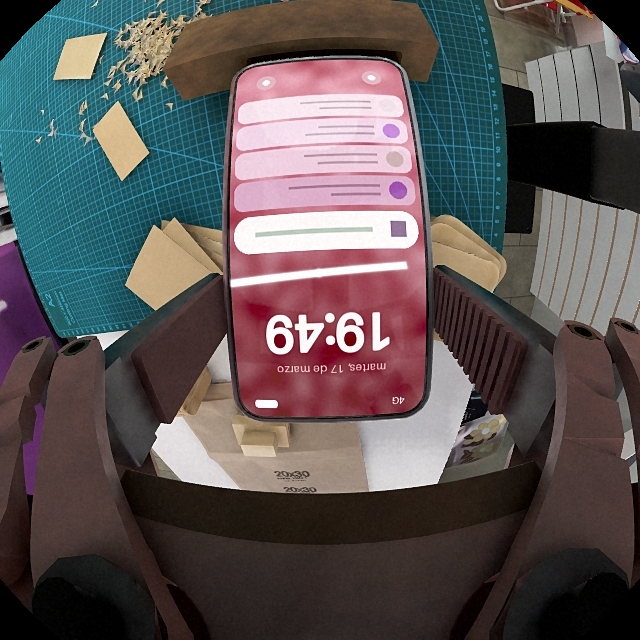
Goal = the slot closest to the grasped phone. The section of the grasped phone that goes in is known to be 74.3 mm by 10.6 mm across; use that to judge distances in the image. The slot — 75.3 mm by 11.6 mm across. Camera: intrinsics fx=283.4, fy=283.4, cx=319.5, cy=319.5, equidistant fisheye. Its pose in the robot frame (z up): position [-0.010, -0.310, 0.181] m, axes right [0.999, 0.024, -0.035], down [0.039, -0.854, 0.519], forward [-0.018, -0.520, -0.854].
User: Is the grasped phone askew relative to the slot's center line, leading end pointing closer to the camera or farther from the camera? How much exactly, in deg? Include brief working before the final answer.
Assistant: Leading end at (318, 62)
50 mm back along its center line: (322, 152)
If it were straight, that would be at (320, 143)
The difference has a component of 10.9 px farther from the camera
At about 1.54 px/mm, that's 10.9 / 1.54 = 7.1 mm
Its rear end leans asin(7.1 / 50) = 8° that way, so its leading end points closer to the camera
Answer: closer, 8°
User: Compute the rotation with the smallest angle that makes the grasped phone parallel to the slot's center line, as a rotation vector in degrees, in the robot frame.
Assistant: [-8, -1, -1]
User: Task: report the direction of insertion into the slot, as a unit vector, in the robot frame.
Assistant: [-0.05, 0.84, -0.54]
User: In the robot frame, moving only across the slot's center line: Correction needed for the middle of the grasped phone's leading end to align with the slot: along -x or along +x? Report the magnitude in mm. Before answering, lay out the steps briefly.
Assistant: Move right ≈ 1.3 mm, along [1.00, 0.05, -0.03]
Move farther from the camera ≈ 4.6 mm, along [0.00, -0.54, -0.84]
x: 1.3 × 1.0 + 4.6 × 0.0 = 1.3 mm
Answer: +x, 1.3 mm
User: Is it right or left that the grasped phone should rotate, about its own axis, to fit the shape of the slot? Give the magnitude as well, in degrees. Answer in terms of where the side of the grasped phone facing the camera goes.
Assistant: left, 1°
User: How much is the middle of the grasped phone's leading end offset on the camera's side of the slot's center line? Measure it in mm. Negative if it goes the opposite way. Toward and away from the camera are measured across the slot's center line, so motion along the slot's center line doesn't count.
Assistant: 4.6
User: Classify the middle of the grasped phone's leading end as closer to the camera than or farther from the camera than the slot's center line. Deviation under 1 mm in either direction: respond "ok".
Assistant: closer
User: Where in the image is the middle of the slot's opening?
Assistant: (321, 58)
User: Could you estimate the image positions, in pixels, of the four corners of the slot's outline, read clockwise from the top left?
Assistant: (239, 59), (403, 51), (399, 68), (245, 75)
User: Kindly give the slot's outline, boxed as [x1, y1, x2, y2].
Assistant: [239, 51, 403, 75]
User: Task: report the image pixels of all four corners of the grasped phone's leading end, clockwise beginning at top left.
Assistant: (245, 63), (391, 56), (387, 70), (251, 77)
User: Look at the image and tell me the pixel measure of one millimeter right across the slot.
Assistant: 2.2
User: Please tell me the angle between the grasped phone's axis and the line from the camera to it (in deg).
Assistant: 45°
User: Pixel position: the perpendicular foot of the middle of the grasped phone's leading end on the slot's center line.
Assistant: (321, 69)
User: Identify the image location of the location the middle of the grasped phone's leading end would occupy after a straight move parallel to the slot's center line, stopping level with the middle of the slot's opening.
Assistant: (318, 51)
